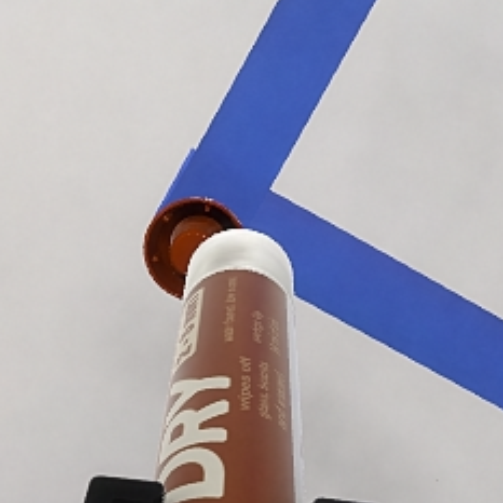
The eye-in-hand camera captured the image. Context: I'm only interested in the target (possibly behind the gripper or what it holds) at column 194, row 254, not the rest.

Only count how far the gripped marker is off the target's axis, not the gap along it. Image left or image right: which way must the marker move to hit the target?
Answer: Image left
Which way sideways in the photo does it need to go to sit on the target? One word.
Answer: left
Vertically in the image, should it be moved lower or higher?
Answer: Higher
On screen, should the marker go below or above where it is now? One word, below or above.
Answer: above
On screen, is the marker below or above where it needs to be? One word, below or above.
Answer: below
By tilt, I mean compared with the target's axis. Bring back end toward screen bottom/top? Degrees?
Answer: Toward screen top, 13°
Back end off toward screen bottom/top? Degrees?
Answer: Toward screen bottom, 13°
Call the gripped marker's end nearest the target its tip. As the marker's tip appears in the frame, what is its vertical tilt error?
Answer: Tip tilted up
